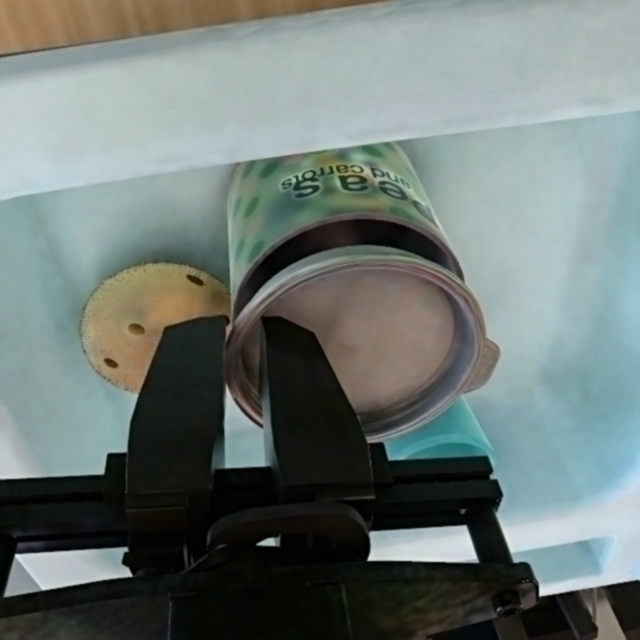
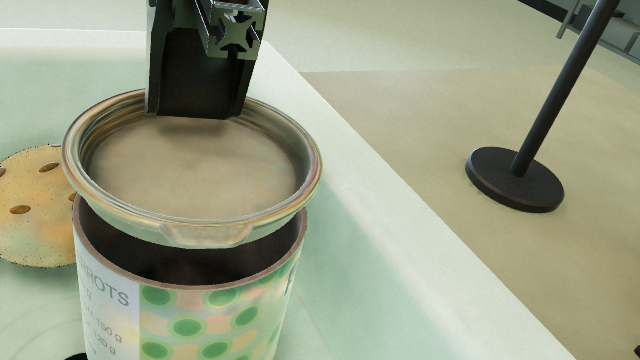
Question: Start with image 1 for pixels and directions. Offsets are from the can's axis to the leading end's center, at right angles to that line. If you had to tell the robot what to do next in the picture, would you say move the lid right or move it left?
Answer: I'd say move it right.

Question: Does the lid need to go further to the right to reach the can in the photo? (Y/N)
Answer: Y
